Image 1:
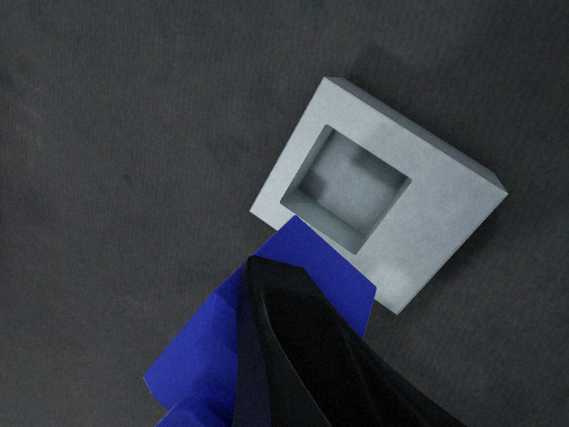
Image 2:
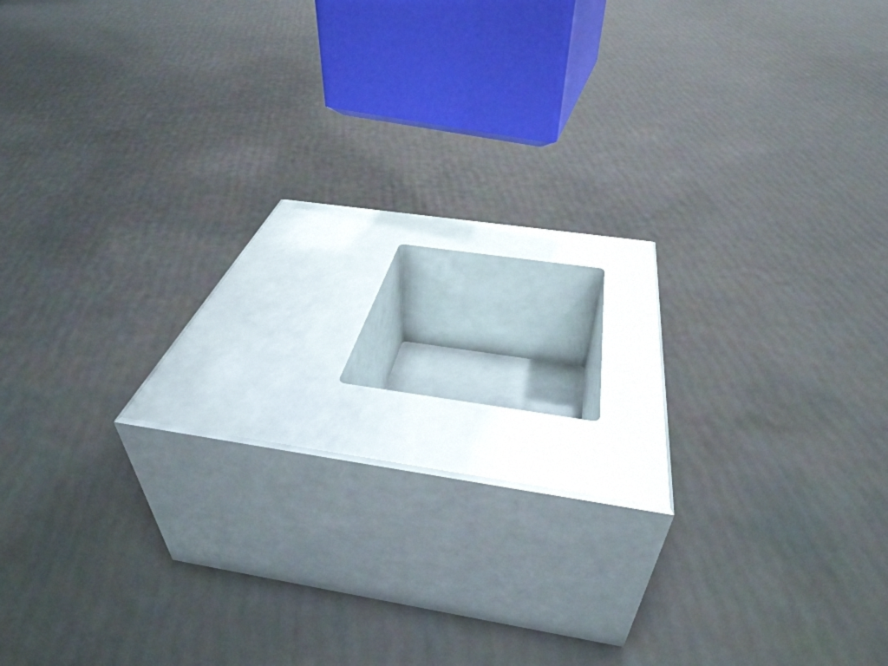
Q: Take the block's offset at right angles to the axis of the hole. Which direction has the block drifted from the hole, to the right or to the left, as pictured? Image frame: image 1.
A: It has drifted to the left.

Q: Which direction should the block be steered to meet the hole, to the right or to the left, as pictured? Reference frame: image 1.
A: It should be steered to the right.

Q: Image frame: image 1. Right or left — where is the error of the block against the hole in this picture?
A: Left

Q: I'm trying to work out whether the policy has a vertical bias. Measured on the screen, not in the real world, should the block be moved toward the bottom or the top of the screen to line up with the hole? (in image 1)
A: Top

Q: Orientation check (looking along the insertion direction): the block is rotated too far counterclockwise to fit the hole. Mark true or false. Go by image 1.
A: False
